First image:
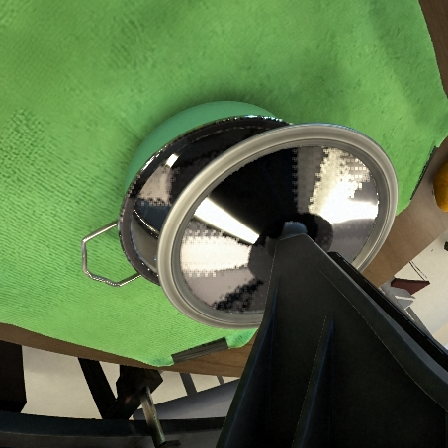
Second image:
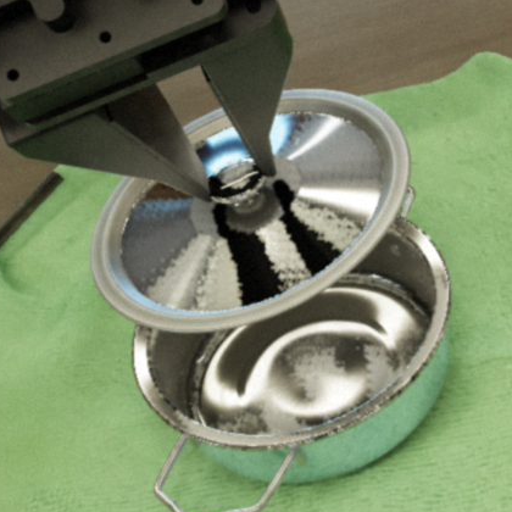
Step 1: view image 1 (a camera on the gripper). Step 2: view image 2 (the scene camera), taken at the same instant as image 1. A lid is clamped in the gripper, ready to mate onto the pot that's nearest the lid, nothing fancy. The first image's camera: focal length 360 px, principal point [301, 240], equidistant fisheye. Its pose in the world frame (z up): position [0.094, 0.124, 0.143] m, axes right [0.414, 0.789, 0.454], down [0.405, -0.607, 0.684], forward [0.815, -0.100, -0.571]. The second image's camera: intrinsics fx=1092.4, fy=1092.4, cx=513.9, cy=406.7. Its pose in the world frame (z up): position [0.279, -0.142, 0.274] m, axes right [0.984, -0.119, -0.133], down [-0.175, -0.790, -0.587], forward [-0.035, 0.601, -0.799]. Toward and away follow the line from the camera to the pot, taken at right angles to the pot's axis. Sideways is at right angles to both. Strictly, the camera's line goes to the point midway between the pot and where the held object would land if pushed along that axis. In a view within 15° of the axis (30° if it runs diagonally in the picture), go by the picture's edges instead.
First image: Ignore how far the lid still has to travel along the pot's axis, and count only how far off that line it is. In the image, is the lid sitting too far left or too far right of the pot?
Right

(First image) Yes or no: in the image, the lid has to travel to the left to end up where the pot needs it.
Yes

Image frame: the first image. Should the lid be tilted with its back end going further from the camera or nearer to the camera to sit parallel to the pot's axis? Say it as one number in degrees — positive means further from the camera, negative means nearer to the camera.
+5

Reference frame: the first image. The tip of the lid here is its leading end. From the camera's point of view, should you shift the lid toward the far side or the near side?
The far side

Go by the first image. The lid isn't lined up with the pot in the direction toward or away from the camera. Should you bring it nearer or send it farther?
Farther
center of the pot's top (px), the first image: [232, 219]
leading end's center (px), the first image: [287, 242]
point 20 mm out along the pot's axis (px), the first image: [248, 251]
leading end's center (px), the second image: [251, 206]
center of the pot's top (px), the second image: [290, 312]
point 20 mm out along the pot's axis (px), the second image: [269, 267]
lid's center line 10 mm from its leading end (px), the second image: [237, 181]
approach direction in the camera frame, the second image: [0.13, 0.59, 0.80]
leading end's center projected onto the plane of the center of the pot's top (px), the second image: [282, 276]
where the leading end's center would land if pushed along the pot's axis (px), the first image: [257, 194]

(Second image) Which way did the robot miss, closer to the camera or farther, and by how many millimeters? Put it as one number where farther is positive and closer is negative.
+15.9 mm
